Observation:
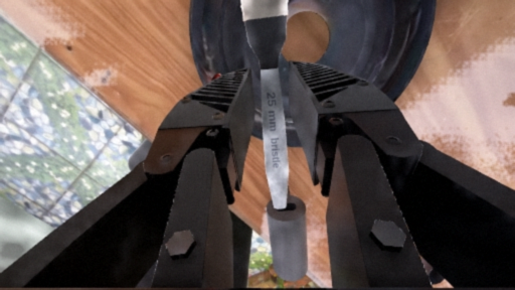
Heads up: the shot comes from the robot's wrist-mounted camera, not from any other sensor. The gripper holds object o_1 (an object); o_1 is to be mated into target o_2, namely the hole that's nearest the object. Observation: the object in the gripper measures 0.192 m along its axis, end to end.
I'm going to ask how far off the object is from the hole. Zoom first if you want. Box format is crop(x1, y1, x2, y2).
crop(230, 140, 340, 250)
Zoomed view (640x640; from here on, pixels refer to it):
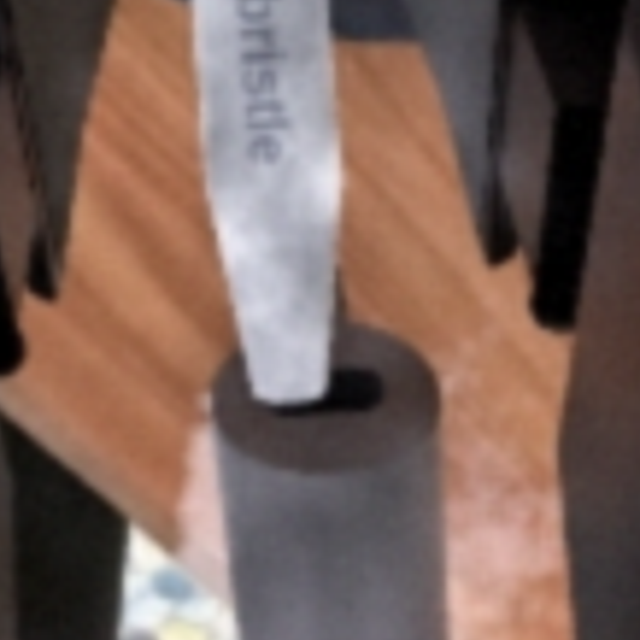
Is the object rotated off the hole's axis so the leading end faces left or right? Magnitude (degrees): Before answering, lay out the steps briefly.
Leading end at (289, 384)
30 mm back along its center line: (273, 179)
If it were straight, that would be at (269, 175)
The difference has a component of 3.7 px right
At about 8.83 px/mm, that's 3.7 / 8.83 = 0.4 mm
Its tail end leans asin(0.4 / 30) = 1° that way, so its leading end points left
Final answer: Left, 1°
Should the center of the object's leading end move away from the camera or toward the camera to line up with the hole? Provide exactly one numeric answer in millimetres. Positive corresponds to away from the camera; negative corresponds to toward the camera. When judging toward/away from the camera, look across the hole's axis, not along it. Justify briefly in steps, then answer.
Leading end at (289, 384), hole at (323, 390)
Gap along the axis ≈ 7.3 mm
Pushed straight in, it lands at (293, 430)
Its miss has a component of 38.4 px toward the camera
Scale that way ≈ 5.37 px/mm
Offset = 38.4 / 5.37 = 7.2 mm
Final answer: 7.2
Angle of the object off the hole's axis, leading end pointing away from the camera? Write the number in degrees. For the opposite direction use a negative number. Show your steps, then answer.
If it were straight, the object would be seen about 50° from end-on
It's seen about 48° from end-on
Its tail end leans 50 - 48 = 2° toward the camera, so its leading end points away from the camera
Final answer: 2
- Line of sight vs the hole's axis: 50°
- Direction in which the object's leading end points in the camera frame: [0.11, 0.90, 0.43]
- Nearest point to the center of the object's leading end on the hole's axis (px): (319, 345)
